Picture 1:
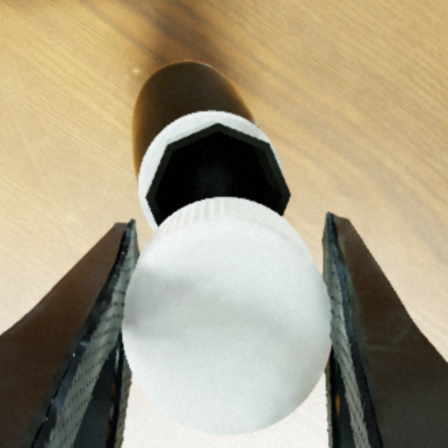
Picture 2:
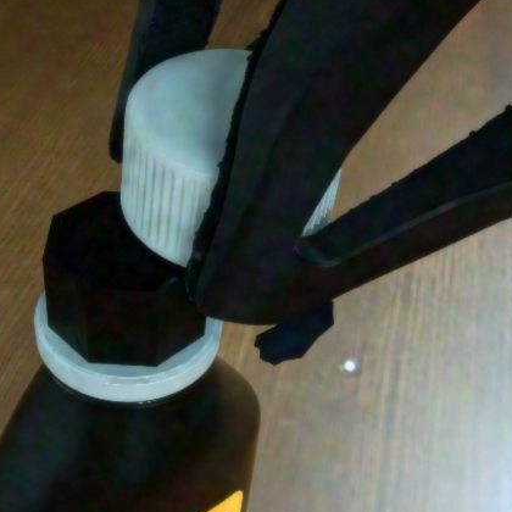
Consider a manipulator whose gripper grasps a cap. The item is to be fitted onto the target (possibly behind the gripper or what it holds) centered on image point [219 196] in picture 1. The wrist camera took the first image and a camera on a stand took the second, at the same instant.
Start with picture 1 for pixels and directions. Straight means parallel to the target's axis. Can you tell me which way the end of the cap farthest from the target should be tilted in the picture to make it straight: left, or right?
Right
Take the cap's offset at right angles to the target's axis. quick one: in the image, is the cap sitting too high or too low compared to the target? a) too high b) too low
b
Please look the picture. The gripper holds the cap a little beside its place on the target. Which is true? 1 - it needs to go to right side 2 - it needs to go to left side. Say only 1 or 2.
2
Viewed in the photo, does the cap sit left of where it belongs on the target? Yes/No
No
